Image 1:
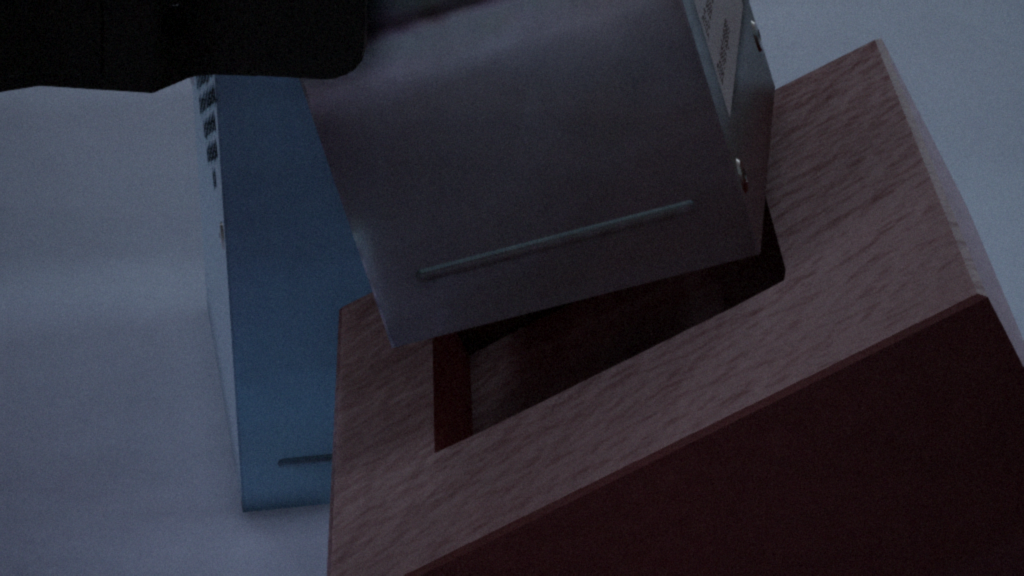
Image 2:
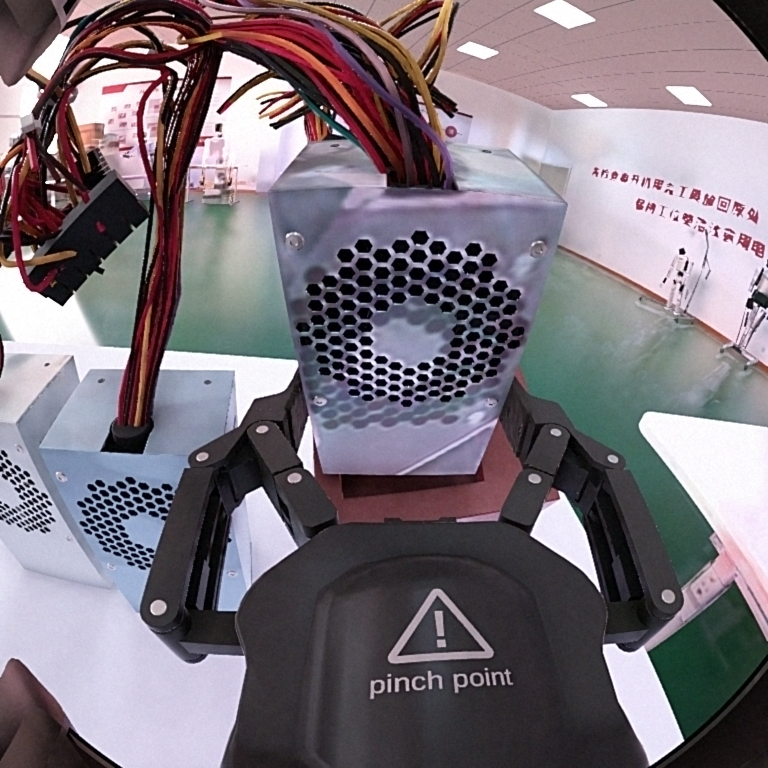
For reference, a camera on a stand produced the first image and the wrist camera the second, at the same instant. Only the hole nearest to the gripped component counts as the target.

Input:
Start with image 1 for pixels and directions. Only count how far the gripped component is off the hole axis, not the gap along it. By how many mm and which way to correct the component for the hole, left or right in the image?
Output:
5 mm left
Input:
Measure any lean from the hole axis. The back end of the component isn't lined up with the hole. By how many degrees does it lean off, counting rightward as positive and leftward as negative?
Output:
+10°
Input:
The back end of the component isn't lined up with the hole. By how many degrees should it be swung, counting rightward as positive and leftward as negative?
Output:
-10°
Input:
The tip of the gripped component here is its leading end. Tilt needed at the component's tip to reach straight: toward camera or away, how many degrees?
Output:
Toward, 2°
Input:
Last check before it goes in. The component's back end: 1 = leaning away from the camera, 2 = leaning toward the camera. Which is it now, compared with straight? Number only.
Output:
2
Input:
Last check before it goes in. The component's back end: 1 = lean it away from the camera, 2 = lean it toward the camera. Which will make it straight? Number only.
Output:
1
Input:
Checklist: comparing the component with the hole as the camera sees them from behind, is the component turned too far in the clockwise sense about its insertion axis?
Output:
Yes
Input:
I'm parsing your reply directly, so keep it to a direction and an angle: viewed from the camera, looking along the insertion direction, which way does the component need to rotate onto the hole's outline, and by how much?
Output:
counterclockwise 7°
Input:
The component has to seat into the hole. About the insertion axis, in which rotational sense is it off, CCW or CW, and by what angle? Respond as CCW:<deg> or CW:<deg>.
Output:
CW:7
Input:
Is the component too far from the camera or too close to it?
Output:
Too far from the camera, by 5 mm.
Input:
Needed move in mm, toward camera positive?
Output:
5 mm
